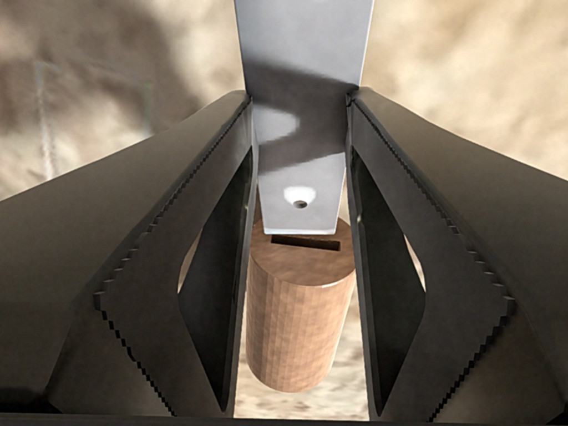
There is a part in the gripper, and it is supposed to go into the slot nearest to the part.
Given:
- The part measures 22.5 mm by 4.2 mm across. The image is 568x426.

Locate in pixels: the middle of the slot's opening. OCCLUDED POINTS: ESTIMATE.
(305, 242)
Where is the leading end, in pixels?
(299, 229)
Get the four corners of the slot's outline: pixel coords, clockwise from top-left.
(271, 233), (340, 241), (340, 251), (269, 243)
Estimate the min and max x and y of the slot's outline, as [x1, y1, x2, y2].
[269, 233, 340, 251]
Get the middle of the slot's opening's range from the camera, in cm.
13.6 cm
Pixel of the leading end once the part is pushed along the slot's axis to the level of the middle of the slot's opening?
(297, 241)
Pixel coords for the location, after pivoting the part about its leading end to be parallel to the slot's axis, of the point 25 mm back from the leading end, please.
(307, 163)
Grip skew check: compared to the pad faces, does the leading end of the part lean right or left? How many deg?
left, 1 degree
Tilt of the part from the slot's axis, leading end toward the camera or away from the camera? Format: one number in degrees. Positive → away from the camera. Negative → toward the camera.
19
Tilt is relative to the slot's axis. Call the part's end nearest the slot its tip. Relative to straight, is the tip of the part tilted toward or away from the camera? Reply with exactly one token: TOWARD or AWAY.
AWAY
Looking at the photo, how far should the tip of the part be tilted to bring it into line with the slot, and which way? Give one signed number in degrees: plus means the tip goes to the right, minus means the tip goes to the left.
-3°
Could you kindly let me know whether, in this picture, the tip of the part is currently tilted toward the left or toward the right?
The tip is tilted toward the right.
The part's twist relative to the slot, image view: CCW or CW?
CCW
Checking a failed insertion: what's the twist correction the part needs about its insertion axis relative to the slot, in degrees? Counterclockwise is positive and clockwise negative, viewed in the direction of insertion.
-5°
